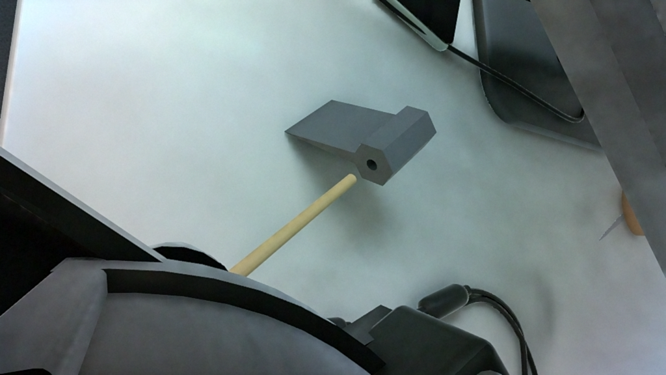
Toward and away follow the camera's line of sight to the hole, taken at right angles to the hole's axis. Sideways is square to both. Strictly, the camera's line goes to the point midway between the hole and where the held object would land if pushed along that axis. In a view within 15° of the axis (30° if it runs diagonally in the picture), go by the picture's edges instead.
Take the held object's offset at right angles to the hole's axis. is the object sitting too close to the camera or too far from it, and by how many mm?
too close to the camera, 4 mm

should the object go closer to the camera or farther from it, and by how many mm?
farther from the camera, 4 mm

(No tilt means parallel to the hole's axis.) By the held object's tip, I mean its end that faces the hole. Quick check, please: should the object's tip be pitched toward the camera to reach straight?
Yes

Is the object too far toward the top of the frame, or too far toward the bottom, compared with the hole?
Too far toward the top

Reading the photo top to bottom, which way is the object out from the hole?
Toward the top

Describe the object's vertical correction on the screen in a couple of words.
Move it down
